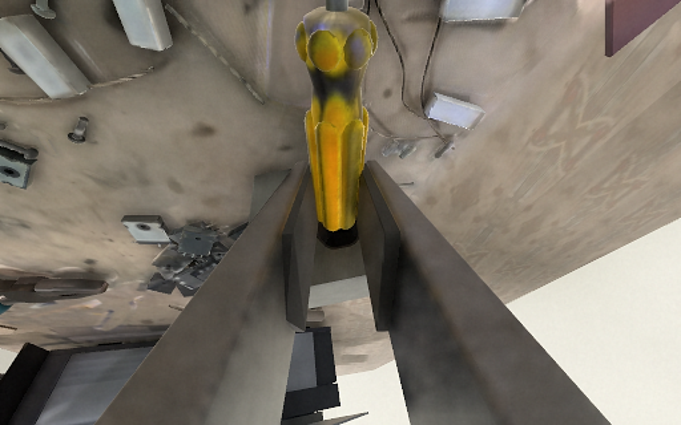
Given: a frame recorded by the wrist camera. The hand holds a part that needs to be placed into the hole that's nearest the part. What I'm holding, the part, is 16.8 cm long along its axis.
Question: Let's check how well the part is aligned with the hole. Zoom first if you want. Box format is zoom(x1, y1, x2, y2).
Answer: zoom(230, 0, 510, 280)
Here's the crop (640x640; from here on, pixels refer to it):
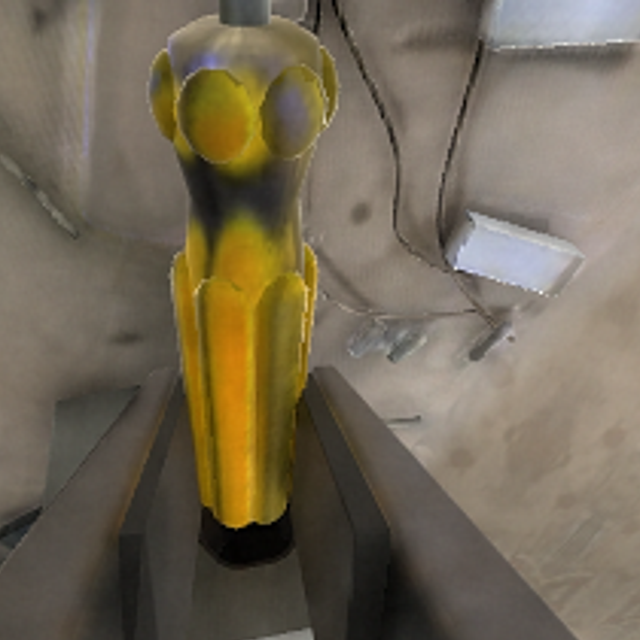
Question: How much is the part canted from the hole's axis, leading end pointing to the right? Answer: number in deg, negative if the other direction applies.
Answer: -6.4
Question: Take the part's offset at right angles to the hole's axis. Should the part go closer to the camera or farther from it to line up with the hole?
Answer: Closer
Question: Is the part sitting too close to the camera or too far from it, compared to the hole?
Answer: Too far
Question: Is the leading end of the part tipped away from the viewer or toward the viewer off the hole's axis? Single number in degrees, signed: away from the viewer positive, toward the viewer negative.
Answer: +1.5
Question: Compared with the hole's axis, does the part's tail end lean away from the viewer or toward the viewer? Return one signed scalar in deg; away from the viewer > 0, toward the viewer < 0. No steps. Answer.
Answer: -1.5
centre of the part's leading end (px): (245, 497)
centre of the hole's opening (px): (249, 521)
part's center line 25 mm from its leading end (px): (245, 401)
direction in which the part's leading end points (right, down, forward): [-0.01, 0.63, 0.77]
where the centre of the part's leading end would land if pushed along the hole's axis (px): (248, 515)
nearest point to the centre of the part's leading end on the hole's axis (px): (245, 504)
